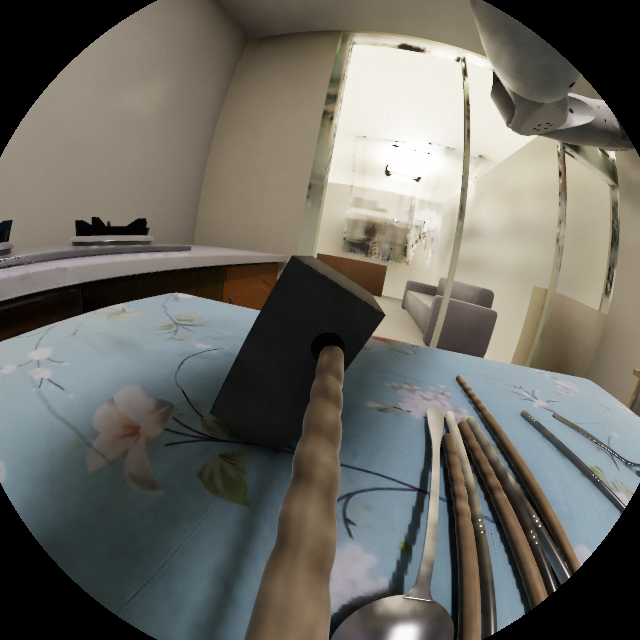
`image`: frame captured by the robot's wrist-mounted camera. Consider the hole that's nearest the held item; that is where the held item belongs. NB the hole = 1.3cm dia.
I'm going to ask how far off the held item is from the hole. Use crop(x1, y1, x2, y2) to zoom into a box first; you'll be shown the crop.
crop(300, 320, 410, 430)
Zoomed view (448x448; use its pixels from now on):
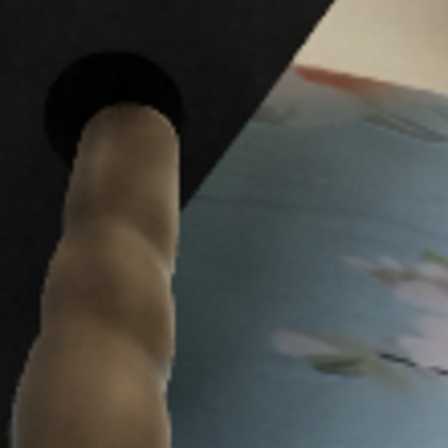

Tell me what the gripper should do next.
Move the held item 0.003 m further from the camera. Then slide it straight in.

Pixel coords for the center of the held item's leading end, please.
(129, 144)

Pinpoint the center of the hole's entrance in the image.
(114, 118)

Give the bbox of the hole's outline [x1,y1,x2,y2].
[43, 50, 186, 183]

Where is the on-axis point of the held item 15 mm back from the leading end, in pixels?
(117, 234)

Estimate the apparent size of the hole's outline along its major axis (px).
143 px

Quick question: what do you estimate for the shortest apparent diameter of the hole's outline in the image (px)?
132 px

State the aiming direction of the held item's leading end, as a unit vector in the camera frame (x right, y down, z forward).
[0.10, -0.26, 0.96]

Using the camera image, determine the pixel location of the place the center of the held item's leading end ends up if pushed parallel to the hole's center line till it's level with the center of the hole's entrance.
(137, 93)
